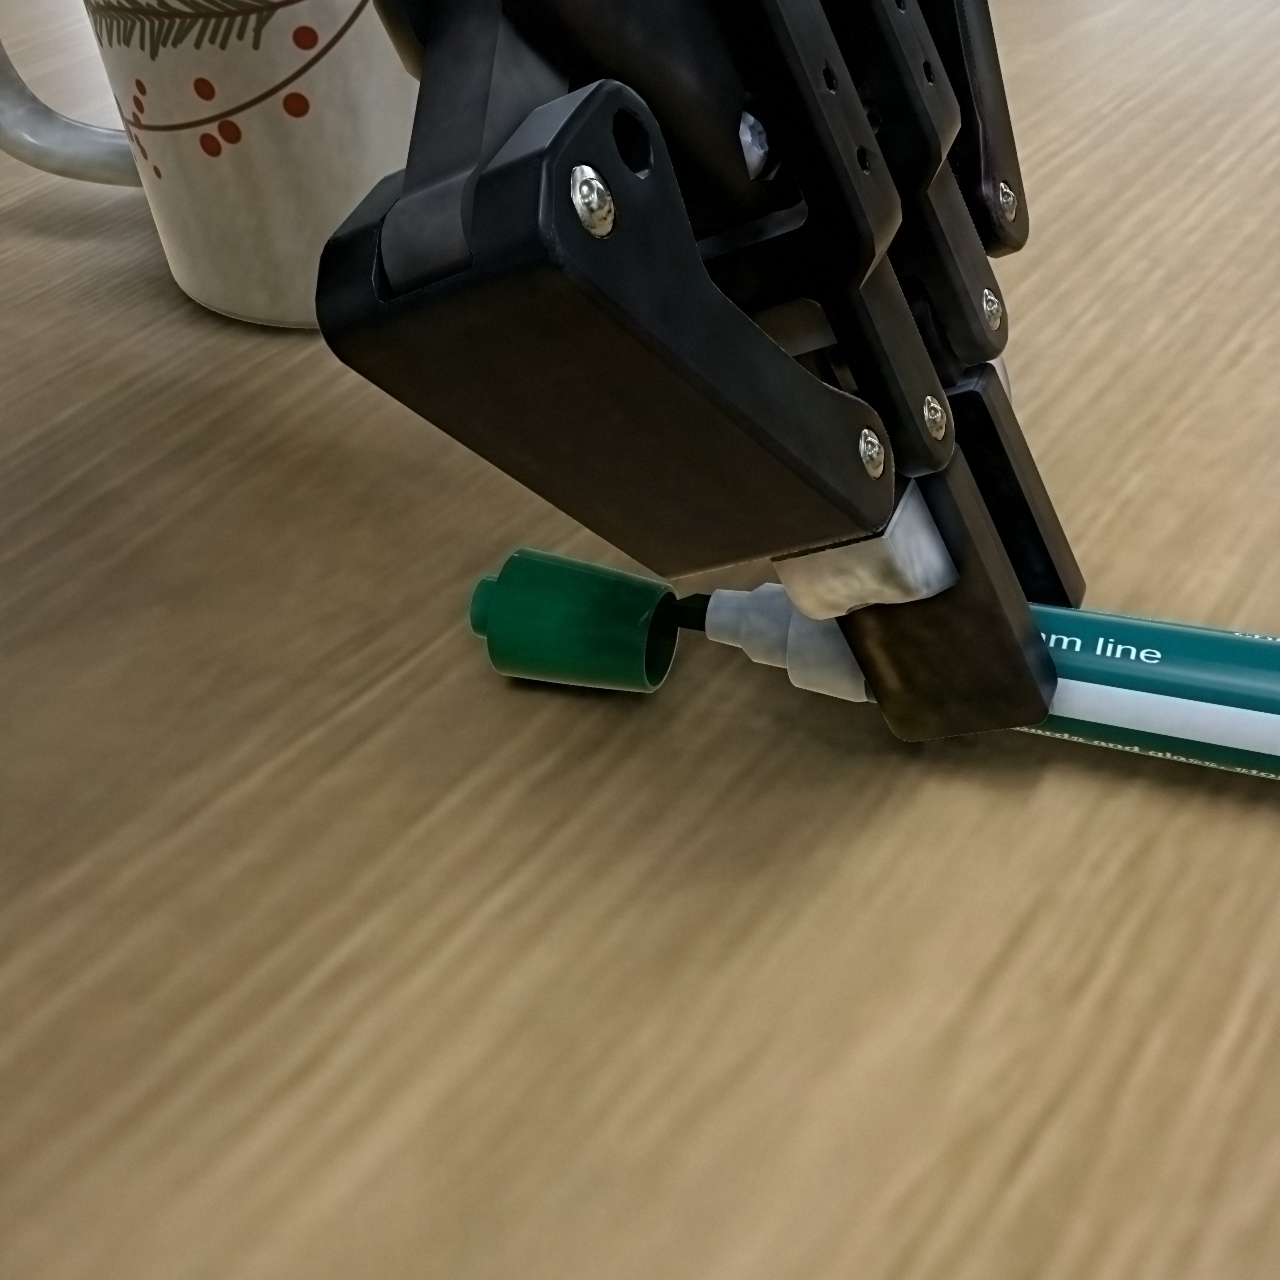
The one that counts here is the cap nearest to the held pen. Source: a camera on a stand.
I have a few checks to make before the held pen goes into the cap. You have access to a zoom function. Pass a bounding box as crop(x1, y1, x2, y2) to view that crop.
crop(580, 460, 890, 770)
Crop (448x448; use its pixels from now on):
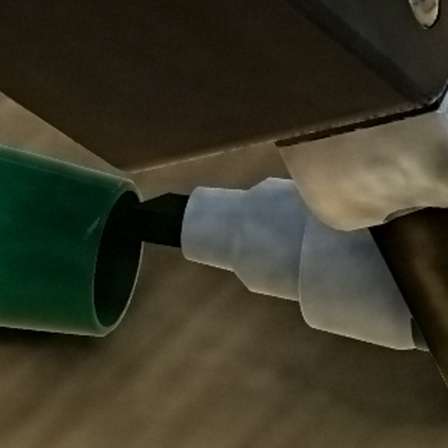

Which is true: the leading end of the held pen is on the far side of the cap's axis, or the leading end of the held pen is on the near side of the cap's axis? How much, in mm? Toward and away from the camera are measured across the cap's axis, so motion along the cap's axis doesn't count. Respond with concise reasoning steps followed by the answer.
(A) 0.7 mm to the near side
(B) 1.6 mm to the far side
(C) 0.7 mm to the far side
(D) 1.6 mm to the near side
Leading end at [132, 217], cap at [118, 258]
Gap along the axis ≈ 0.2 mm
Pushed straight in, it lands at [131, 217]
Its miss has a component of 4.8 px to the far side
Scale that way ≈ 3.08 px/mm
Offset = 4.8 / 3.08 = 1.6 mm
=> B

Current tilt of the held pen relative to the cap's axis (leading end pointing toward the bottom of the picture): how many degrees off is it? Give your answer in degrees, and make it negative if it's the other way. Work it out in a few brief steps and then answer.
Leading end at [132, 217]
20 mm back along its center line: [328, 250]
If it were straight, that would be at [328, 252]
The difference has a component of 2.5 px toward the top of the picture
At about 10.44 px/mm, that's 2.5 / 10.44 = 0.2 mm
Its tail end leans asin(0.2 / 20) = 1° that way, so its leading end points toward the bottom of the picture
=> +1

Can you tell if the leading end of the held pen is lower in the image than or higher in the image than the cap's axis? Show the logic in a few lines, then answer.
Leading end at [132, 217], cap at [118, 258]
Gap along the axis ≈ 0.2 mm
Pushed straight in, it lands at [131, 217]
Its miss has a component of 43.3 px toward the top of the picture
Scale that way ≈ 10.18 px/mm
Offset = 43.3 / 10.18 = 4.3 mm
=> higher

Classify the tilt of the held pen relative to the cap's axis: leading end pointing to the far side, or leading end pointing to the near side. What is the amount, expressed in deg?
1° to the far side

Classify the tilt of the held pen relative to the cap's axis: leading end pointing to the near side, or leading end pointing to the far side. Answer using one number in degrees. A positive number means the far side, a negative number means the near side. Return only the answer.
+1

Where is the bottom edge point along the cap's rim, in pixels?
[105, 326]

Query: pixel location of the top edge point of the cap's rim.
[131, 190]

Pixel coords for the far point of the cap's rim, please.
[138, 261]

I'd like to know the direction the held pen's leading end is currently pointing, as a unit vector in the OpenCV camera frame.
[-0.93, -0.16, 0.33]
